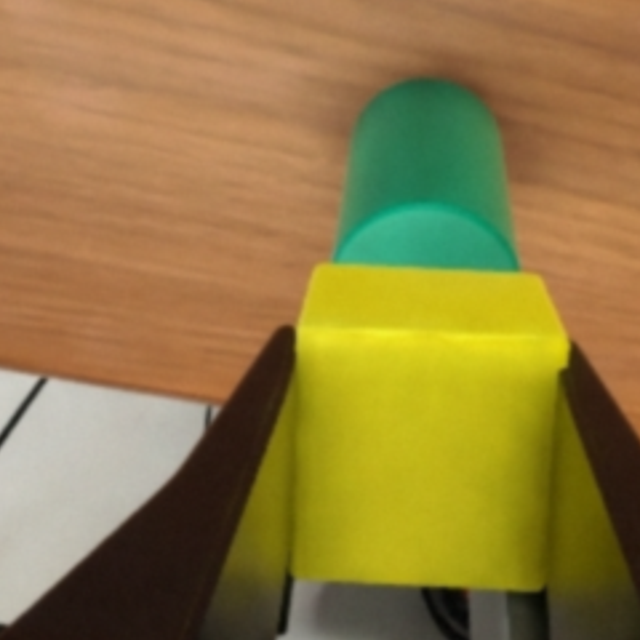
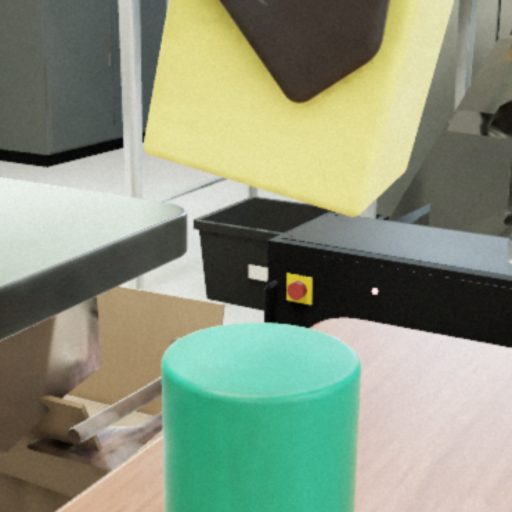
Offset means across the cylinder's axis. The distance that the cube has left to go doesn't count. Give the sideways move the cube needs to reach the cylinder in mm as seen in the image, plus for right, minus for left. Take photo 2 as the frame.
-2 mm
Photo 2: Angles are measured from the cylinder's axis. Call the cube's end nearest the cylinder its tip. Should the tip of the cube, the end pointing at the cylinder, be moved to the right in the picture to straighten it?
Yes
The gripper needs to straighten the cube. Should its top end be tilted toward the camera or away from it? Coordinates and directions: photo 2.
away
